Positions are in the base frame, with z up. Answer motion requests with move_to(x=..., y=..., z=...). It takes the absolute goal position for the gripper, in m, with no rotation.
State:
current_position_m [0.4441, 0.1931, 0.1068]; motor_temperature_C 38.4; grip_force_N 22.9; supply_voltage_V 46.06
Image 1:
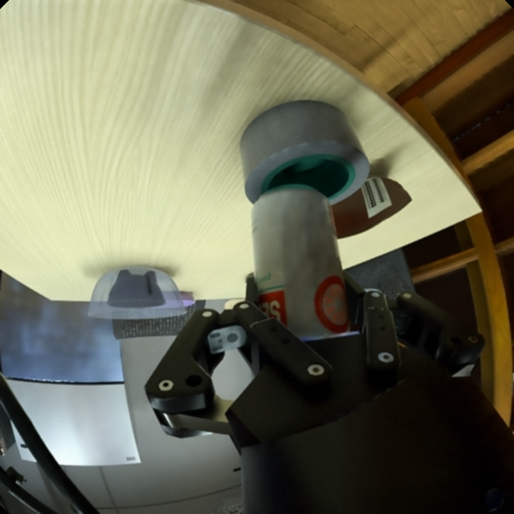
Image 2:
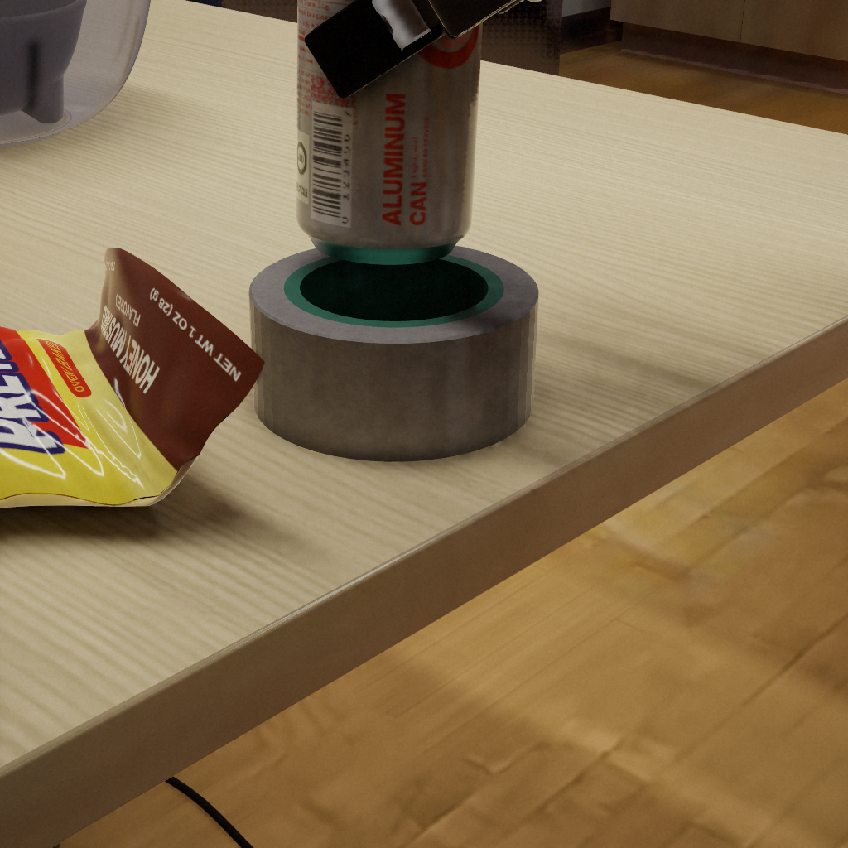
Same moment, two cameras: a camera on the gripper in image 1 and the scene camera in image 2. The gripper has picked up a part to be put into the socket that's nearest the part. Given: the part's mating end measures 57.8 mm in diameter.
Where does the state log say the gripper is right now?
[0.4441, 0.1931, 0.1068]
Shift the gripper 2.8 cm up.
move_to(x=0.4441, y=0.1931, z=0.1348)
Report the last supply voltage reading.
46.06 V
